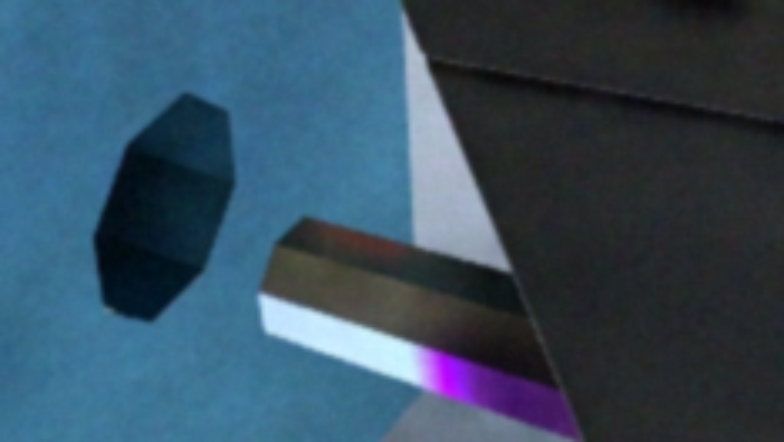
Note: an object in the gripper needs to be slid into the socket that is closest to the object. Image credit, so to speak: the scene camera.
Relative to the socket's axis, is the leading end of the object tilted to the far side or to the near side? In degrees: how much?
5° to the far side
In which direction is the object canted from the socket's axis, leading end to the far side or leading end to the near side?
Far side
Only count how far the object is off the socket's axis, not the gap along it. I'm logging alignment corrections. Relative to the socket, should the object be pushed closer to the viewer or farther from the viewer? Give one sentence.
It should be pushed closer to the viewer.
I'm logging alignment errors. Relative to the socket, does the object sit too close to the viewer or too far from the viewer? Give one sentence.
It sits too far from the viewer.
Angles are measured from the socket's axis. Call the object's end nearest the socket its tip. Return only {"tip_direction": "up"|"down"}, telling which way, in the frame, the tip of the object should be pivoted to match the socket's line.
{"tip_direction": "up"}
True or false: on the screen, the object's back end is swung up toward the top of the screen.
True
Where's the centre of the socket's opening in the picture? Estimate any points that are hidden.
(167, 209)
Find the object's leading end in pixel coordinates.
(297, 277)
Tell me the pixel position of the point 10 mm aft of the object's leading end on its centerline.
(490, 338)
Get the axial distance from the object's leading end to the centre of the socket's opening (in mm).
6
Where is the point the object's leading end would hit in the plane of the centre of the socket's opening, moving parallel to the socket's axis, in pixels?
(175, 235)
